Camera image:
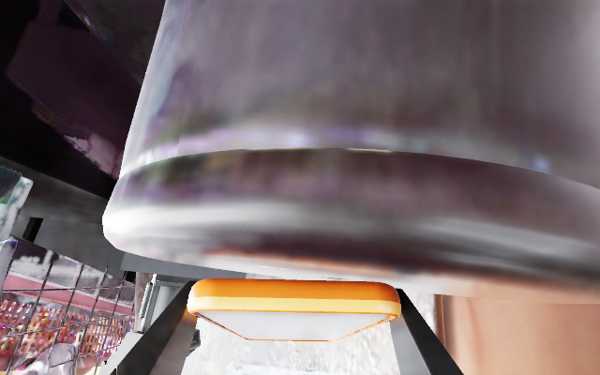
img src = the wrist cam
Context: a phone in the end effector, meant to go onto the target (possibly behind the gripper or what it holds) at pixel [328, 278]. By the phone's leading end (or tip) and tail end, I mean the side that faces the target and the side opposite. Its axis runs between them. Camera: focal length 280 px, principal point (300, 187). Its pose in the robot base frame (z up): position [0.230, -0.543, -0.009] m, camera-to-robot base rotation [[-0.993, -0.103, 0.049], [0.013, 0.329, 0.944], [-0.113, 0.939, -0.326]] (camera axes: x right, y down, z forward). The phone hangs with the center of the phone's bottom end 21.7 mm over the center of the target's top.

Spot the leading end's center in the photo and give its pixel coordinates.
(292, 311)
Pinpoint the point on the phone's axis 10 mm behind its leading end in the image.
(292, 329)
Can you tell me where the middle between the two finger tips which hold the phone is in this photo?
(300, 287)
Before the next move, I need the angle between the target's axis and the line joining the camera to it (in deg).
88.3°
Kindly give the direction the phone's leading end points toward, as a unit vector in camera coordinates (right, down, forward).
[0.01, -0.85, 0.53]
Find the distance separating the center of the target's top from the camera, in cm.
21.4 cm
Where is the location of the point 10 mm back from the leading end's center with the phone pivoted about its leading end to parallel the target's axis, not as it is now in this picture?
(290, 329)
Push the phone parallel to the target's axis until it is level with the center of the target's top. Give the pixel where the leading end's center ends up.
(297, 273)
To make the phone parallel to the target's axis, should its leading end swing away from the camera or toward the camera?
Toward
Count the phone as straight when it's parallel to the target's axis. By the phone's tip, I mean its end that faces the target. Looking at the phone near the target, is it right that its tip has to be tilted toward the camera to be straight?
Yes
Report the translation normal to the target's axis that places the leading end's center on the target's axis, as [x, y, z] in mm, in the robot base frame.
[-22.5, 27.3, 0.0]
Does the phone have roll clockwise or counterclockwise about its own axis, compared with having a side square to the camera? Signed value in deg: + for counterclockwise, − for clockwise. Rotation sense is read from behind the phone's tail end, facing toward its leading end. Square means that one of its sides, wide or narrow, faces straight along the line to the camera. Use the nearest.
-0.6
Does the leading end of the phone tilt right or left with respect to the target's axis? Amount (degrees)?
Left, 6.1°
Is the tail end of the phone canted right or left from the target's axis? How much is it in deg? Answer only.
Right, 6.1°
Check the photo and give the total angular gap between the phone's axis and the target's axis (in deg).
13.9°
